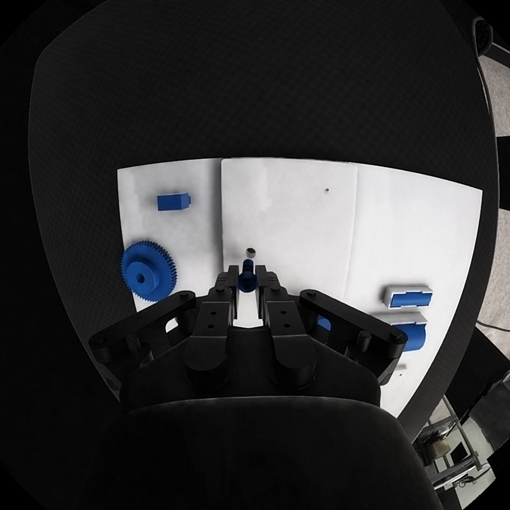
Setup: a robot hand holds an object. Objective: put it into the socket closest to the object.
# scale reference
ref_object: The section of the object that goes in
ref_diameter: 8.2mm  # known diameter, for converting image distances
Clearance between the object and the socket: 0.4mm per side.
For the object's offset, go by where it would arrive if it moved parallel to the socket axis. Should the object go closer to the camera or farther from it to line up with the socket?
Closer
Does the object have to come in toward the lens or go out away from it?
in
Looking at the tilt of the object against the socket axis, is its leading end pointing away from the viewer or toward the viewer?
Toward
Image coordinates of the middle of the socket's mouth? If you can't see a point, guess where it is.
(250, 253)
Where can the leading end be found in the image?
(248, 263)
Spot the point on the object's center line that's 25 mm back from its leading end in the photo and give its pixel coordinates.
(247, 282)
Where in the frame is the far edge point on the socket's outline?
(248, 258)
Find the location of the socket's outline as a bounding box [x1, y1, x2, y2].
[244, 247, 255, 258]
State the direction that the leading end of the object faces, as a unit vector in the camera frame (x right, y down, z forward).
[0.01, -0.50, 0.86]
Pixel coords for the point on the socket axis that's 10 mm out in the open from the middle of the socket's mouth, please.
(248, 257)
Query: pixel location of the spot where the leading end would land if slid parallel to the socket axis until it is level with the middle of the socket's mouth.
(250, 258)
